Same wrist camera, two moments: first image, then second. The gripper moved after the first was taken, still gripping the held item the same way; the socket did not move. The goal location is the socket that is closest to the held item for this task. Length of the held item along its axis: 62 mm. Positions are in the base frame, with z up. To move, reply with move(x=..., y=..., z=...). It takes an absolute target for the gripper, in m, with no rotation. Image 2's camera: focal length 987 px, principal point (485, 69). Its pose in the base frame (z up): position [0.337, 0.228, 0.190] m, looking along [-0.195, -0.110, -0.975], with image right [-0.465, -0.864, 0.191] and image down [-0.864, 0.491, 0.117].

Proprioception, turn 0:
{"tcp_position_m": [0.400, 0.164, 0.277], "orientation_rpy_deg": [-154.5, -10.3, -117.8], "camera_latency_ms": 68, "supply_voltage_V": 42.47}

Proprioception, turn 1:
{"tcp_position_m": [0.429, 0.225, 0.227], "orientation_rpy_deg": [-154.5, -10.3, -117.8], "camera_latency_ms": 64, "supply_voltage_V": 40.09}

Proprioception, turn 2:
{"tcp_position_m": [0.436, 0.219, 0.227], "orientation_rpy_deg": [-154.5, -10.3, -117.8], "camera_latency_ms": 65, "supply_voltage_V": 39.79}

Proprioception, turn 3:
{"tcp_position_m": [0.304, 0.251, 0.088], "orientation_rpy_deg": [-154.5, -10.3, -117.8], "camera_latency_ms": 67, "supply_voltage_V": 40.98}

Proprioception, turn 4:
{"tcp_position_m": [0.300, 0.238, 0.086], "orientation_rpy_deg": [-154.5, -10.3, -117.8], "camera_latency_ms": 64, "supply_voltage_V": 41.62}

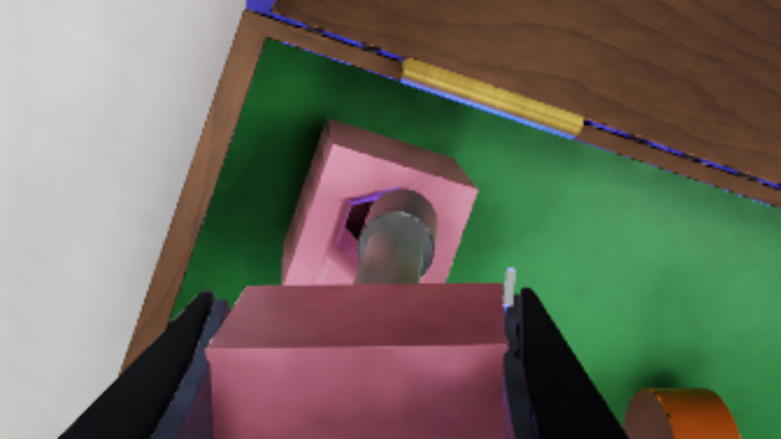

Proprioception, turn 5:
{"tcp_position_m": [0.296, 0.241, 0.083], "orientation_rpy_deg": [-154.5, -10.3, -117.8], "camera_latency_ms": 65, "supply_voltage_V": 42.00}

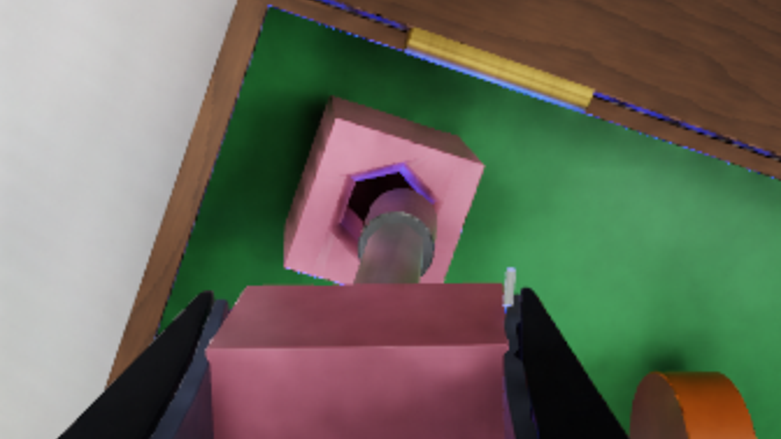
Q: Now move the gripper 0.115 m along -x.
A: move(x=0.181, y=0.241, z=0.083)
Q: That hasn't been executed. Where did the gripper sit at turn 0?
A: [0.400, 0.164, 0.277]
